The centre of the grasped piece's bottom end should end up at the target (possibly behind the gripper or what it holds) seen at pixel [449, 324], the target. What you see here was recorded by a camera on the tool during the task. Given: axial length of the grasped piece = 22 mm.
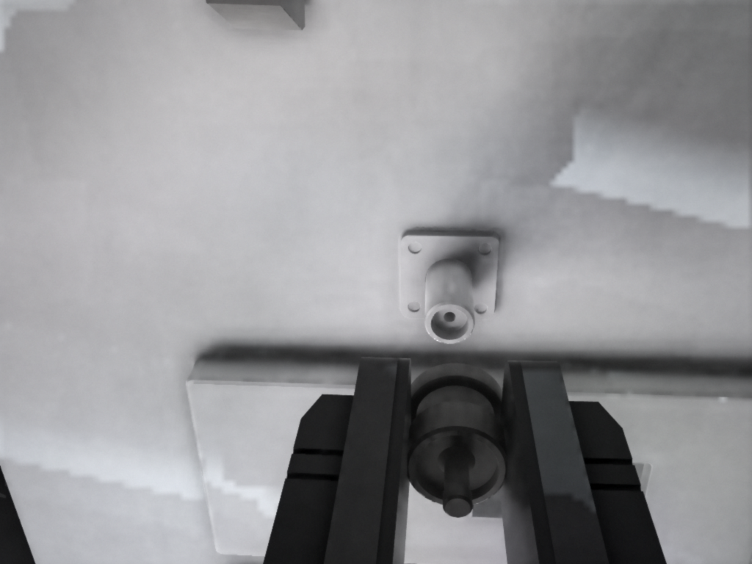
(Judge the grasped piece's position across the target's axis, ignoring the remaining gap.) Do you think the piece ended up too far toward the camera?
No

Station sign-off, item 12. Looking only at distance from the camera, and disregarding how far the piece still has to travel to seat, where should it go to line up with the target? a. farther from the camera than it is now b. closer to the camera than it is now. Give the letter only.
b

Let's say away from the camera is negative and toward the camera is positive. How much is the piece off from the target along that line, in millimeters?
-4.3 mm

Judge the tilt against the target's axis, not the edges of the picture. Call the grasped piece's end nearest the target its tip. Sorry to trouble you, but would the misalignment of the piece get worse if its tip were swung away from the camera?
Yes

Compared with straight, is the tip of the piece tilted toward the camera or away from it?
The tip is tilted 4° away from the camera.
